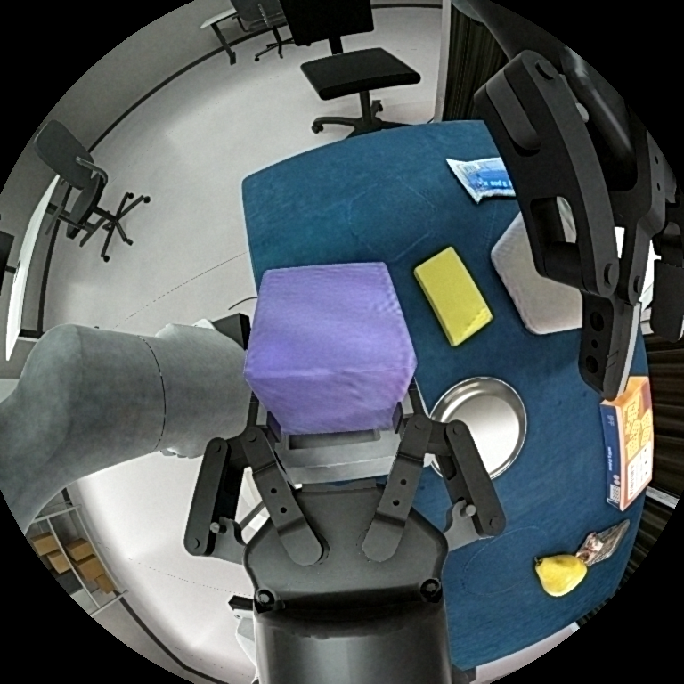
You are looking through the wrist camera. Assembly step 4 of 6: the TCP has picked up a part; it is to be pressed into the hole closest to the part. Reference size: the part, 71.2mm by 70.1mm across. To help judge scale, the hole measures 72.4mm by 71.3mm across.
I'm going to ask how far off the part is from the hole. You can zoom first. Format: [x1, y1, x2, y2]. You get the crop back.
[190, 200, 510, 520]
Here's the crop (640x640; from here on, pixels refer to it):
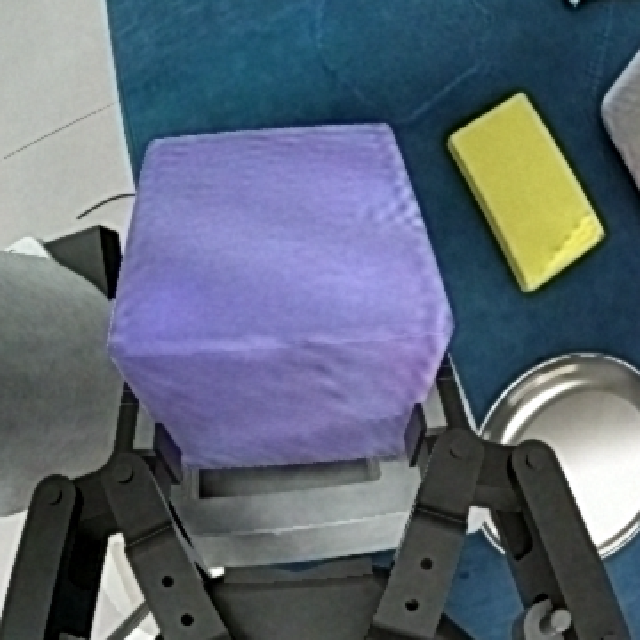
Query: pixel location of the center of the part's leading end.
(287, 367)
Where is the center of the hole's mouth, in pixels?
(274, 409)
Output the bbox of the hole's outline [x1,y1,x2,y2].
[181, 332, 382, 500]
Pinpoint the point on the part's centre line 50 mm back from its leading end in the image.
(277, 273)
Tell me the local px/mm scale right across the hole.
2.6
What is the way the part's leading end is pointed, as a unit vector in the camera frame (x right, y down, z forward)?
[0.02, 0.62, 0.78]
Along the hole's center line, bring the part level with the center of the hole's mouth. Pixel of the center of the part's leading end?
(292, 413)
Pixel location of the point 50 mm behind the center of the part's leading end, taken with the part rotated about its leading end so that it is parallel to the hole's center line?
(275, 251)
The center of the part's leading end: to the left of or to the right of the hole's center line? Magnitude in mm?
Right, 6.8 mm
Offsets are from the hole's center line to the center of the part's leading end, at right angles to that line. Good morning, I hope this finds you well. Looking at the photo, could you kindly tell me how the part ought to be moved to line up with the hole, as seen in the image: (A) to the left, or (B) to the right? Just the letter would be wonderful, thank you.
A
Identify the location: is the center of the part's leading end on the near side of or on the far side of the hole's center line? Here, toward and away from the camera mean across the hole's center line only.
Near side
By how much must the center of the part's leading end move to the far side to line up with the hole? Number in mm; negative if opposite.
+3.3
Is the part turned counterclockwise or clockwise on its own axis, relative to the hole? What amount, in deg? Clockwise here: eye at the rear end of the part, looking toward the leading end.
Clockwise, 2 degrees
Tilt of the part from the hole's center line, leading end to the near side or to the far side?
Far side
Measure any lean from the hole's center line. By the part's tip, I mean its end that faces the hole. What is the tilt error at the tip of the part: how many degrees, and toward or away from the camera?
10° away from the camera
